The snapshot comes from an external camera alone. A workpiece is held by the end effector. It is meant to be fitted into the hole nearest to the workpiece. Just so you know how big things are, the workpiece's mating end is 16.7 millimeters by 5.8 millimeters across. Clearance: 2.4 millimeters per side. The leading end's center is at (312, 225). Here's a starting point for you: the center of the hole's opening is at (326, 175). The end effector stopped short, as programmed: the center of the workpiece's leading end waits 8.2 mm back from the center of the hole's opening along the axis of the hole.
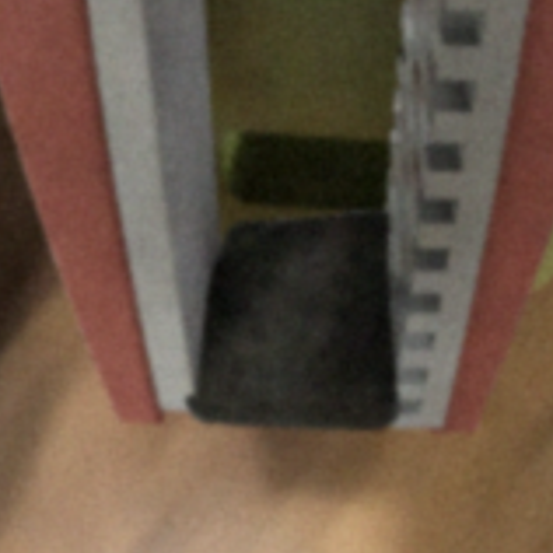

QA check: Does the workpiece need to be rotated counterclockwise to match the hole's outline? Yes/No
No
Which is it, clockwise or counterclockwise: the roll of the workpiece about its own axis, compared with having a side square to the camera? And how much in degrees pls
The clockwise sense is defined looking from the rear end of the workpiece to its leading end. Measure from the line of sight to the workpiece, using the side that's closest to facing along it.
14° counterclockwise
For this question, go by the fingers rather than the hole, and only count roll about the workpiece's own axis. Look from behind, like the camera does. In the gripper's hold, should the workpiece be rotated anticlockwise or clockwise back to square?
It should be rotated clockwise by 9 degrees.
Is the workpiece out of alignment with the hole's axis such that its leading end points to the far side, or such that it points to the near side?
Far side
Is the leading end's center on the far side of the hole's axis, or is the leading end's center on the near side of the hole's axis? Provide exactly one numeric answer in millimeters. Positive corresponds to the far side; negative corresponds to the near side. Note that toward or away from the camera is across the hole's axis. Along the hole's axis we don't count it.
-2
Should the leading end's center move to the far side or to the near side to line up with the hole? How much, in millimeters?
2 mm to the far side
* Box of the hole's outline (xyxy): [221, 130, 433, 216]
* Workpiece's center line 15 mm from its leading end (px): (292, 353)
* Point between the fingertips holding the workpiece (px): (299, 334)
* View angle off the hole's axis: 46°
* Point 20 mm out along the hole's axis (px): (302, 341)
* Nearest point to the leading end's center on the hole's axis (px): (317, 237)
